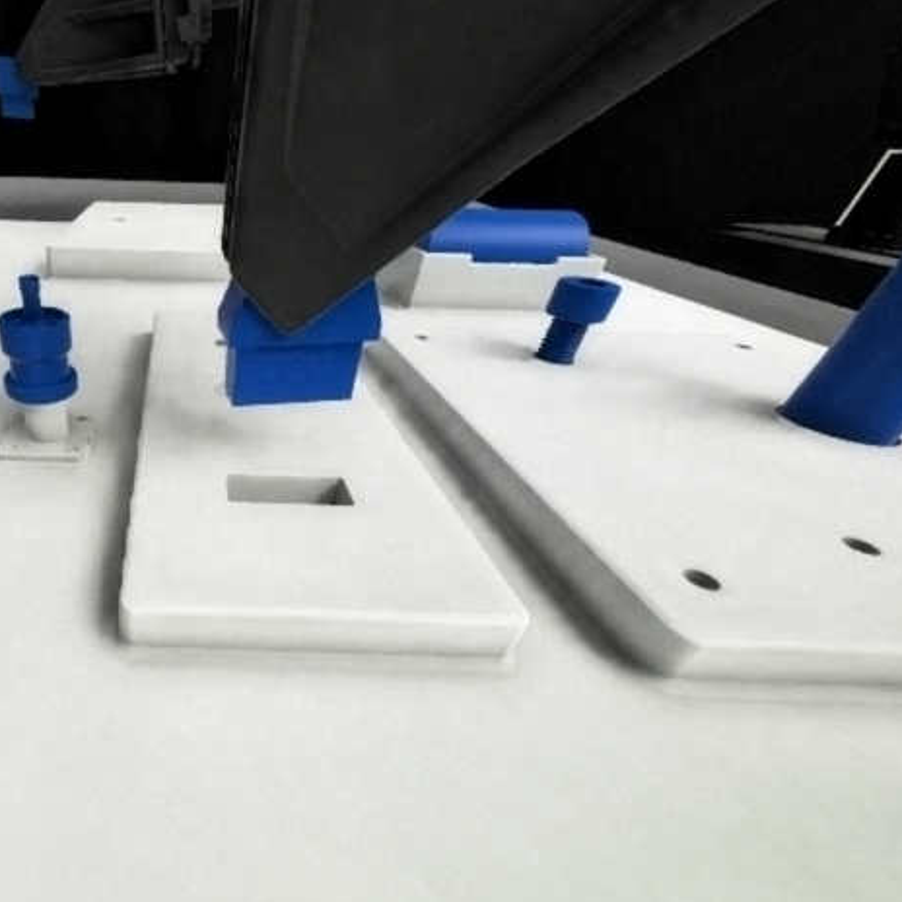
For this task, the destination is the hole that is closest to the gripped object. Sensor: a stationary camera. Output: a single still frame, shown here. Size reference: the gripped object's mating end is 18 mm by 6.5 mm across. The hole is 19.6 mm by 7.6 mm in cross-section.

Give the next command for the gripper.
Swing the gripped object's top 2 degrees right, pivoting on its bottom. Twist it 7 degrees clockwise, as seen from its top. Shift the gripped object 2.8 mm right and 5.2 mm toward the camera. Then push it straight in.

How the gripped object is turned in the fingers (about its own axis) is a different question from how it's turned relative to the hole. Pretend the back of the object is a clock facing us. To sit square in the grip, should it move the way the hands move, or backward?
It should move the way the hands move, 7°.

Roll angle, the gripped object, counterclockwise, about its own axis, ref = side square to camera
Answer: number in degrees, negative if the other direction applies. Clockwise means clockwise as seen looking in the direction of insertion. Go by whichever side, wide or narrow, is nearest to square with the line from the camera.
20

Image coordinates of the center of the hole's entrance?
(287, 488)

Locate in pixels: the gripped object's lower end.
(286, 393)

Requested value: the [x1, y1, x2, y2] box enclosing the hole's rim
[224, 472, 355, 505]

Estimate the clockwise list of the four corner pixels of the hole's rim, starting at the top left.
(224, 472), (341, 476), (355, 505), (227, 501)

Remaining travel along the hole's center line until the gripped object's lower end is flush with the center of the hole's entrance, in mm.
13.8 mm

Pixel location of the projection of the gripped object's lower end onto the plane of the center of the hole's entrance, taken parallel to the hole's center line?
(273, 467)

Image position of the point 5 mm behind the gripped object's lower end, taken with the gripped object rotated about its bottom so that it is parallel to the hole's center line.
(291, 362)
